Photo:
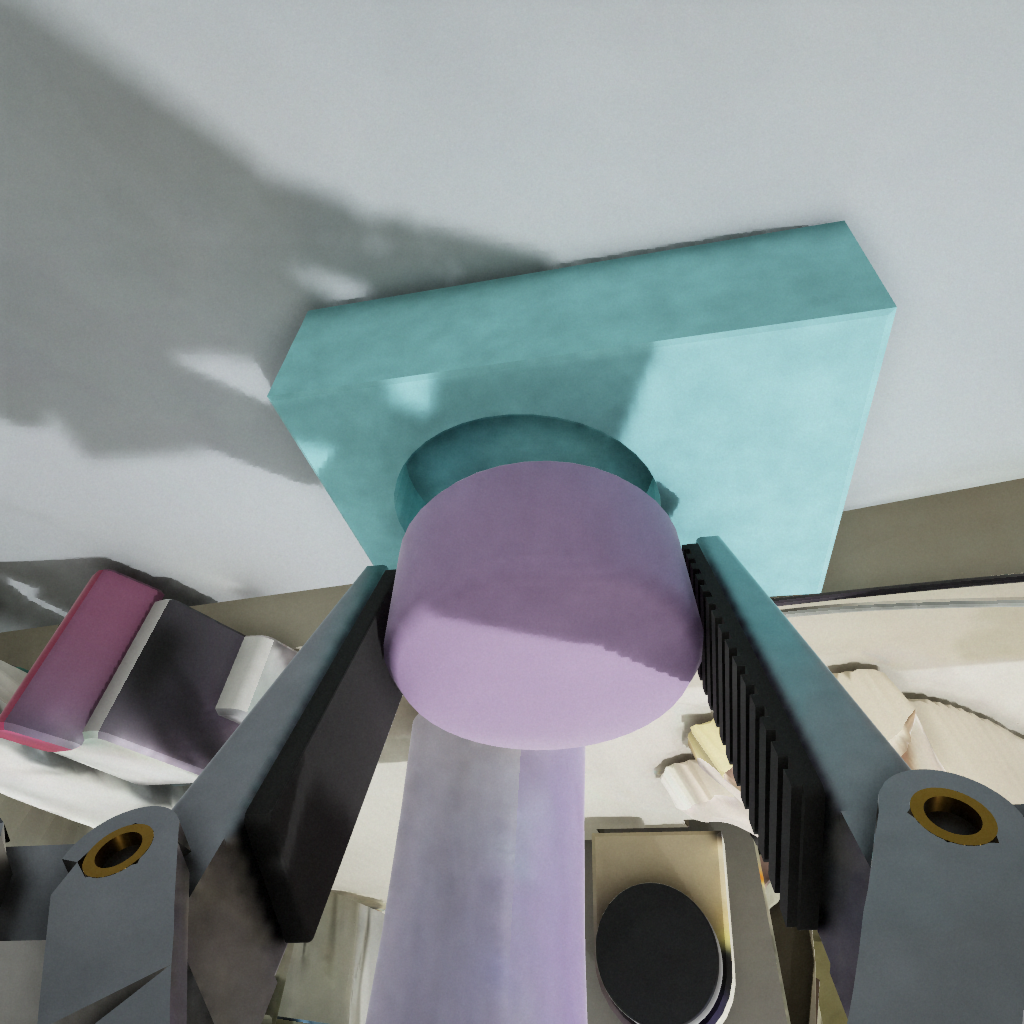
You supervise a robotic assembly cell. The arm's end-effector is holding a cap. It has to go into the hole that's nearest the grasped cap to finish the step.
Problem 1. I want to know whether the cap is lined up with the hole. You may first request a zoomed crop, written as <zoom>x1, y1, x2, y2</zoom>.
<zoom>230, 270, 790, 830</zoom>
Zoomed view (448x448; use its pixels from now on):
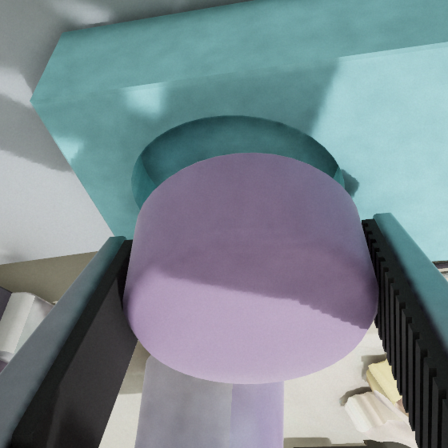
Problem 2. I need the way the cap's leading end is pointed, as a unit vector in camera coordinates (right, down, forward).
[0.00, -0.68, 0.73]
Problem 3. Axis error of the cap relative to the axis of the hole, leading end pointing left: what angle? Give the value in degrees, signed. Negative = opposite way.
4
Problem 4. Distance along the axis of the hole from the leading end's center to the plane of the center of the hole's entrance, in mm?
12.9 mm
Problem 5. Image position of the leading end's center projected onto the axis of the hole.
(234, 235)
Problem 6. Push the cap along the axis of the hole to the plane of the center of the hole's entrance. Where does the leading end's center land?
(248, 197)
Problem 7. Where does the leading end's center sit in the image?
(247, 236)
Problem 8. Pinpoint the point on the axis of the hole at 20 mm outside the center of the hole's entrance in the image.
(233, 258)
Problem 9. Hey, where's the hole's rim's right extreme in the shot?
(343, 201)
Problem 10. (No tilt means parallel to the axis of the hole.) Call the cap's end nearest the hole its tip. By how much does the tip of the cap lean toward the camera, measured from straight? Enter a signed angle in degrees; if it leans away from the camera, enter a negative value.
-6°
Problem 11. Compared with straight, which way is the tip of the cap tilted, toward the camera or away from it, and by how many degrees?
Away from the camera, 6°
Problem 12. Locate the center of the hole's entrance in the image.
(236, 196)
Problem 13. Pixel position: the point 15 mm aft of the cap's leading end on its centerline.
(249, 284)
